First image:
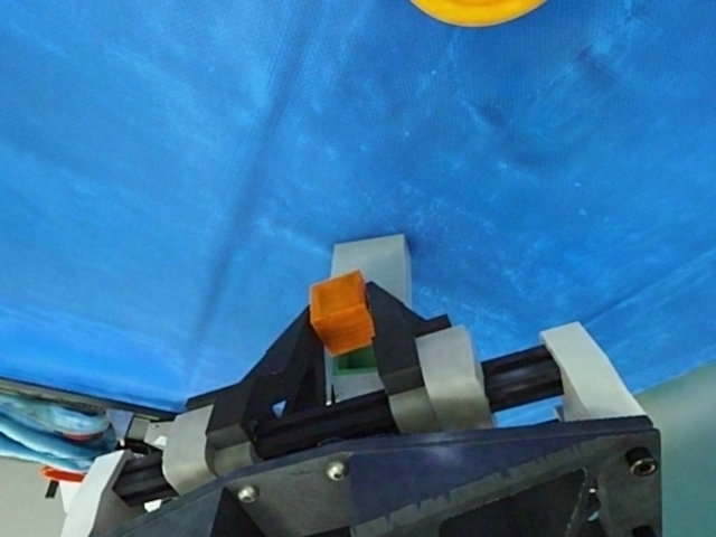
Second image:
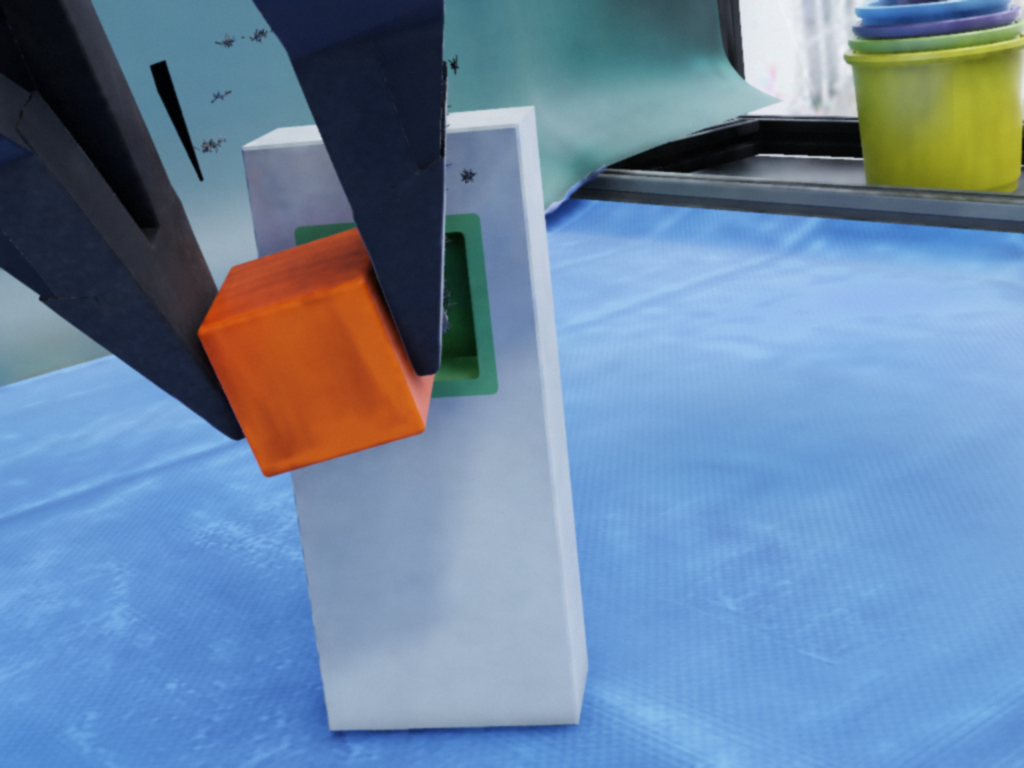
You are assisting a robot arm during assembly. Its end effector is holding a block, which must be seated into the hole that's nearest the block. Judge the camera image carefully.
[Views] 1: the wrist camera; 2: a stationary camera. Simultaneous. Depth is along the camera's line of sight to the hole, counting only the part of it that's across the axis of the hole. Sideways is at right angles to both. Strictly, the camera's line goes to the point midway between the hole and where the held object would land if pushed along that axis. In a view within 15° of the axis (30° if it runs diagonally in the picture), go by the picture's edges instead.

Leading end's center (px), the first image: [354, 330]
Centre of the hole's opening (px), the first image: [363, 346]
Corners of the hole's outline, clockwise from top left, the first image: [341, 328], [387, 323], [386, 366], [337, 370]
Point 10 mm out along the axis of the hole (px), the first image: [358, 336]
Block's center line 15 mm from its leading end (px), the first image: [343, 308]
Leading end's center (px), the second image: [335, 313]
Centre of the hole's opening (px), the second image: [397, 311]
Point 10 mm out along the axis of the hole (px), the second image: [385, 326]
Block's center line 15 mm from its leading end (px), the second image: [321, 354]
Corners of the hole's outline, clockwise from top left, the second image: [312, 242], [463, 231], [480, 378], [333, 387]
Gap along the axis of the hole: 27.1 mm
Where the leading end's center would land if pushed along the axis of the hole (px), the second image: [372, 274]
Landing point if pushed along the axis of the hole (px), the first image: [368, 357]
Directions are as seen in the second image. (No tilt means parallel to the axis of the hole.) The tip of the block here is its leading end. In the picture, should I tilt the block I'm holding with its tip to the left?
No
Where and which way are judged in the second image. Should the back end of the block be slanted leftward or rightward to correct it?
It should be slanted leftward.
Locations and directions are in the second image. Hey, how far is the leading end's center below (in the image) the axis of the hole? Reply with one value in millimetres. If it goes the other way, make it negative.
-6.4
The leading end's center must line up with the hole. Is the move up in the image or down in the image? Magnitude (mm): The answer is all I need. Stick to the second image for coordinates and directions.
6.4 mm down
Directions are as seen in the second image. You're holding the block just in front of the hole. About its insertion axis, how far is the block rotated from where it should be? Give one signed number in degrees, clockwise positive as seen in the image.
-12°
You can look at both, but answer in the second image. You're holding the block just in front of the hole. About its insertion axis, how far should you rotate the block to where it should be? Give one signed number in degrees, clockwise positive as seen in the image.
+12°
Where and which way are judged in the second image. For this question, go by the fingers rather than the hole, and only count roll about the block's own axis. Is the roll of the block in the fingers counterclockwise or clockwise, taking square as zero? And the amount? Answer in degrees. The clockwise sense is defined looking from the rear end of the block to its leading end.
1° counterclockwise
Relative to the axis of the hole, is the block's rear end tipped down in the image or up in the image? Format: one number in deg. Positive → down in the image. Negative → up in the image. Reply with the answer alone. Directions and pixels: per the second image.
9
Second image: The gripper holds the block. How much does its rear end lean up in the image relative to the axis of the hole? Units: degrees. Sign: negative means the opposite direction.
-9
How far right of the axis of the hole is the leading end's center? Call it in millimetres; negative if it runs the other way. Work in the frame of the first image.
0.1
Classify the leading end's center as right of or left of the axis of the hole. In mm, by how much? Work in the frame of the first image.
0.1 mm right
